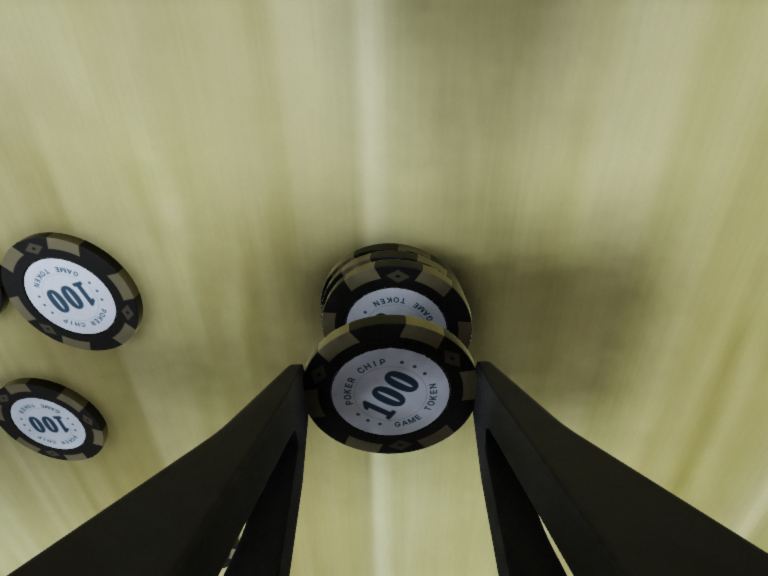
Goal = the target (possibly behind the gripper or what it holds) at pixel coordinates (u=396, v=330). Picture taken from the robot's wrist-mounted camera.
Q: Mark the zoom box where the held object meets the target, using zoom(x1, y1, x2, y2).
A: zoom(310, 230, 580, 500)
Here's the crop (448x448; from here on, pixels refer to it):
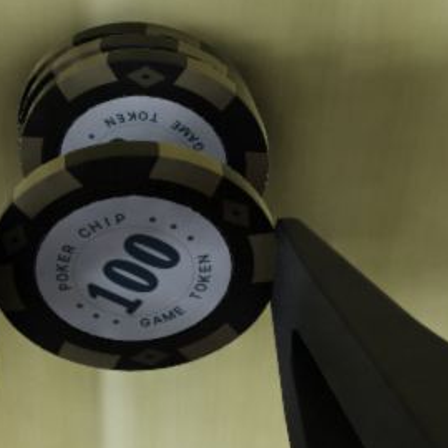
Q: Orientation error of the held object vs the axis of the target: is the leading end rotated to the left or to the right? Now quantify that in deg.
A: 6° left
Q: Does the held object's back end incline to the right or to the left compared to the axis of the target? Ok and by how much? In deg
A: 6° right
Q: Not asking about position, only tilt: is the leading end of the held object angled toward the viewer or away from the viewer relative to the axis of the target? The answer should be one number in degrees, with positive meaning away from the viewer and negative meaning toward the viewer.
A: 2
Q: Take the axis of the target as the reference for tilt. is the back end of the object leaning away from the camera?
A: no
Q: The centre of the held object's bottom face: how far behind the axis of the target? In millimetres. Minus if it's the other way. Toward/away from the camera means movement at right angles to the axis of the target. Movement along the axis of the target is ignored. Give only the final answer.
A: 0.3
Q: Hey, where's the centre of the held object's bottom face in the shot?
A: (133, 256)
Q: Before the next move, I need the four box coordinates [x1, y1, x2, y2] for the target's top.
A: [20, 58, 269, 258]
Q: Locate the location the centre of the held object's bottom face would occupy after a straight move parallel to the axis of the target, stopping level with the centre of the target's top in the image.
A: (143, 167)
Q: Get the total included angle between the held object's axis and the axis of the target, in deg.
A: 6
